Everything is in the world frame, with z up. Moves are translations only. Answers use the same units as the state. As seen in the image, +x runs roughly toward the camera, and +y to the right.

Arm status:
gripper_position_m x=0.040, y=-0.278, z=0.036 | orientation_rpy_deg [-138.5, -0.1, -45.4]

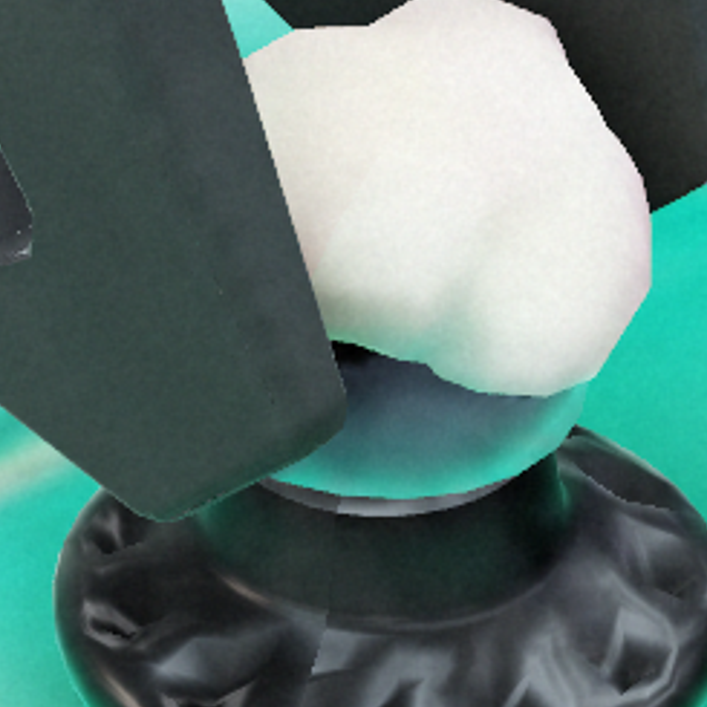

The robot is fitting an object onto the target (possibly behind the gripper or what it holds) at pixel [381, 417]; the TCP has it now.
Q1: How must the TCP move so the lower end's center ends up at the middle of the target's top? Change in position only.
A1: x=-0.005, y=0.002, z=-0.008
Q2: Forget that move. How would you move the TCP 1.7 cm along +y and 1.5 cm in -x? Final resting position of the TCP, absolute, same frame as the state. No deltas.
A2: x=0.025, y=-0.261, z=0.036
